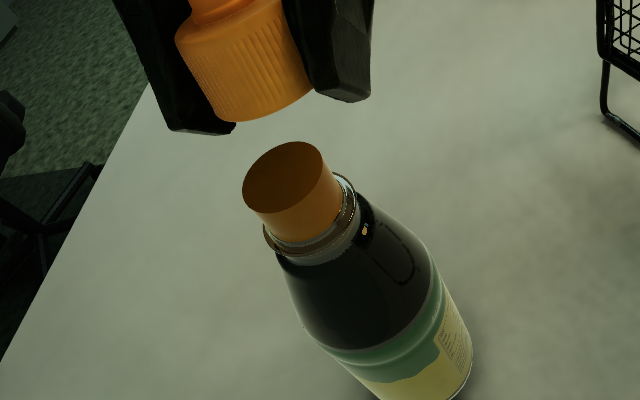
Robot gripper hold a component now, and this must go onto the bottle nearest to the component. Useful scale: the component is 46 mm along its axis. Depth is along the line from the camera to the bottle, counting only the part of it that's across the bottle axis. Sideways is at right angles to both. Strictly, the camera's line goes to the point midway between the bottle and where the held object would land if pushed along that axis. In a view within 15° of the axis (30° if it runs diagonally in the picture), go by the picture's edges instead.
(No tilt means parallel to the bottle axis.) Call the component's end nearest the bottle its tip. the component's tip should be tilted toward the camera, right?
no
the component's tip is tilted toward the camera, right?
yes
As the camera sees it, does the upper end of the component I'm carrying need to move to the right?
No
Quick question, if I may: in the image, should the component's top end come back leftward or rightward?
It should come back 4° leftward.
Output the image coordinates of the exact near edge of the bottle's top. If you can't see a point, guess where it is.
(298, 203)
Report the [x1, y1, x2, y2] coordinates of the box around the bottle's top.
[242, 141, 322, 213]
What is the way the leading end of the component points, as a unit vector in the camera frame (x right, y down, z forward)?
[0.40, 0.69, 0.60]
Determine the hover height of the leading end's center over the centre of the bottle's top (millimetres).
29 mm
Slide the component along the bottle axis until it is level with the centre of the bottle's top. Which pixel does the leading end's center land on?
(321, 156)
